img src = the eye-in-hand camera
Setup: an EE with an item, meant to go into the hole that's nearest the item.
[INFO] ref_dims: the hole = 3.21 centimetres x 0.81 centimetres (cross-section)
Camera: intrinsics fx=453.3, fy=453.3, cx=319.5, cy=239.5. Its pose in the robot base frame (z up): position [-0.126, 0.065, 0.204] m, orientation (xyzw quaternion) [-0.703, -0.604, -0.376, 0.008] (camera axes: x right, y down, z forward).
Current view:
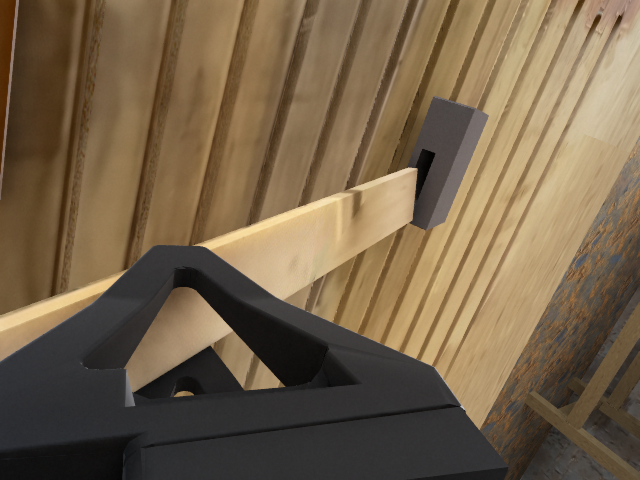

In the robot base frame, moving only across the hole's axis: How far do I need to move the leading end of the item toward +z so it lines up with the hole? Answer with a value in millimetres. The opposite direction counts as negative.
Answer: -0.2
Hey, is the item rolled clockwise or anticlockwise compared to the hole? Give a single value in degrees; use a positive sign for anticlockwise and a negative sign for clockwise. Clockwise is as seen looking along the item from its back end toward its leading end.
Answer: +14
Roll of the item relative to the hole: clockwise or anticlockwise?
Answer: anticlockwise
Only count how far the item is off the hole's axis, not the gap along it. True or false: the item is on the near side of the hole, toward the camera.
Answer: False
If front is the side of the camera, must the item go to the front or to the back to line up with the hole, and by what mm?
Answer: To the front, 4.5 mm.
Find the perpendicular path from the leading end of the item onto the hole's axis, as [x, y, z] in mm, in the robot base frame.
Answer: [-8.9, 3.2, -0.2]
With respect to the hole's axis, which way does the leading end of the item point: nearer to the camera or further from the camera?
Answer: nearer
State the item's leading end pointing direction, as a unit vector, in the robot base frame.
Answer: [0.17, 0.90, -0.39]
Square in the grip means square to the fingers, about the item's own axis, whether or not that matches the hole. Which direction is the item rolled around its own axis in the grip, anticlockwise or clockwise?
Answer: anticlockwise
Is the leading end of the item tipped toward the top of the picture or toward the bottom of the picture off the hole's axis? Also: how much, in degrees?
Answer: 7 degrees up
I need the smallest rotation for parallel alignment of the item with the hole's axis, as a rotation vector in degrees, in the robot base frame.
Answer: [-3, -3, -8]
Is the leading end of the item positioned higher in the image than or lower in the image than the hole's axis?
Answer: lower
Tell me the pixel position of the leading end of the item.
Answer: [410, 194]
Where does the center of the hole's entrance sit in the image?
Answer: [418, 178]
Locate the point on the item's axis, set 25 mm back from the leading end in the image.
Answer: [391, 203]
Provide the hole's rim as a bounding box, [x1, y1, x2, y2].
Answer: [402, 148, 435, 207]
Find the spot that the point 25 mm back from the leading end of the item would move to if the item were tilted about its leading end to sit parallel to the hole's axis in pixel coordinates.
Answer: [395, 197]
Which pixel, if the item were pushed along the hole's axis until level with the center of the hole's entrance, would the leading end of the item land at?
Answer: [412, 193]
